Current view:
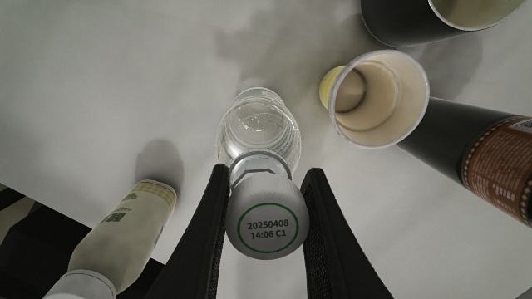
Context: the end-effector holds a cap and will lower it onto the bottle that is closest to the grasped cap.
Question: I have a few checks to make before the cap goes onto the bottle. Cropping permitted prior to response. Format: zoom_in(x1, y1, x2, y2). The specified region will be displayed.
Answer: zoom_in(200, 140, 340, 280)
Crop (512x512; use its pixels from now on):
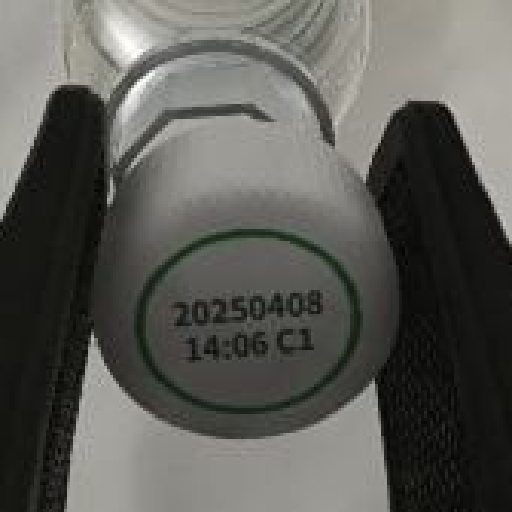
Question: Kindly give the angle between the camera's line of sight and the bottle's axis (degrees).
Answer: 30°
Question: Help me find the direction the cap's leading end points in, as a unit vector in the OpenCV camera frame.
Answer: [-0.05, -0.35, 0.93]
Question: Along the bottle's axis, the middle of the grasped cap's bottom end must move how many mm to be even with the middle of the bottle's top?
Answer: 5.9 mm
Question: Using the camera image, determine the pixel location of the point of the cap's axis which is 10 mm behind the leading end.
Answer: x=246, y=298
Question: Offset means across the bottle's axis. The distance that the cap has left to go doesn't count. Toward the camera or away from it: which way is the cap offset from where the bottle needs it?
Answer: Away
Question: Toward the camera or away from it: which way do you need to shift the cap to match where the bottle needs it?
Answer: Toward
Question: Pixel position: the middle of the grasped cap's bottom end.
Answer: x=241, y=242
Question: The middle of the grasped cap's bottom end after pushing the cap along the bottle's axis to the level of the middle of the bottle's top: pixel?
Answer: x=239, y=214
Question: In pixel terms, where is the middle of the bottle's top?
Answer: x=216, y=200
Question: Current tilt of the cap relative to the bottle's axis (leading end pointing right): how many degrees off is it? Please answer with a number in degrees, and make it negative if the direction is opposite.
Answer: -1
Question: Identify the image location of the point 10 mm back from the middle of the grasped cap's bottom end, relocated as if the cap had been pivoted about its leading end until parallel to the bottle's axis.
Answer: x=245, y=297
